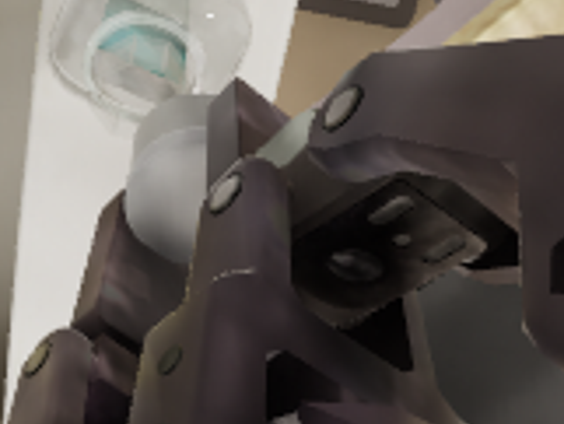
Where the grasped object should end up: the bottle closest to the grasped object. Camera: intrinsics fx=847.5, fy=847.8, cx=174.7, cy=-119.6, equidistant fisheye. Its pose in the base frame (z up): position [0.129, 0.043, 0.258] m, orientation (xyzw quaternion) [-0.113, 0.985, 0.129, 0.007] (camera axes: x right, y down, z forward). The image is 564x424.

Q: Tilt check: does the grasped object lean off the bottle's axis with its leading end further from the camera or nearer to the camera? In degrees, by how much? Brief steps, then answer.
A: Leading end at (198, 151)
10 mm back along its center line: (198, 179)
If it were straight, that would be at (197, 183)
The difference has a component of 3.8 px nearer to the camera
At about 4.91 px/mm, that's 3.8 / 4.91 = 0.8 mm
Its back end leans asin(0.8 / 10) = 5° that way, so its leading end points further from the camera
Final answer: 5° further
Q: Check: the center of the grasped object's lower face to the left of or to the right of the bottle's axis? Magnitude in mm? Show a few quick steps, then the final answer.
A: Leading end at (198, 151), bottle at (138, 102)
Gap along the axis ≈ 8.8 mm
Pushed straight on, it lands at (199, 125)
Its miss has a component of 63.3 px to the right
Scale that way ≈ 5.48 px/mm
Offset = 63.3 / 5.48 = 11.6 mm
Final answer: 11.6 mm right
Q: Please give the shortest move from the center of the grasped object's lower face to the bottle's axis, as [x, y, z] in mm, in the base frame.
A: [11.9, -2.1, 0.0]
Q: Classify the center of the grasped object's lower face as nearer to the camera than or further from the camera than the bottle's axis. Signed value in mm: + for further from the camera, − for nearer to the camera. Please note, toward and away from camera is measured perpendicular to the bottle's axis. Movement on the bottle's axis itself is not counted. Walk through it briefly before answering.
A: Leading end at (198, 151), bottle at (138, 102)
Gap along the axis ≈ 8.8 mm
Pushed straight on, it lands at (199, 125)
Its miss has a component of 17.1 px further from the camera
Scale that way ≈ 4.66 px/mm
Offset = 17.1 / 4.66 = 3.7 mm
Final answer: +3.7
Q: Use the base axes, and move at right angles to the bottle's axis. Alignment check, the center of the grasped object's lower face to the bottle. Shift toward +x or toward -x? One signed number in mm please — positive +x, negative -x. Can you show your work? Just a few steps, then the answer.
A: Move to the right ≈ -11.5 mm, along [-0.99, -0.14, 0.00]
Move further from the camera ≈ -3.7 mm, along [-0.14, 0.99, 0.00]
x: -11.5 × -0.99 + -3.7 × -0.14 = 11.9 mm
Final answer: +11.9
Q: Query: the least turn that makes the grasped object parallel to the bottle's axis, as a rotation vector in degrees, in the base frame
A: [-5, 0, 0]
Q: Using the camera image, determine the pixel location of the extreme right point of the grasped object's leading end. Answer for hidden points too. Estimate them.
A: (264, 156)
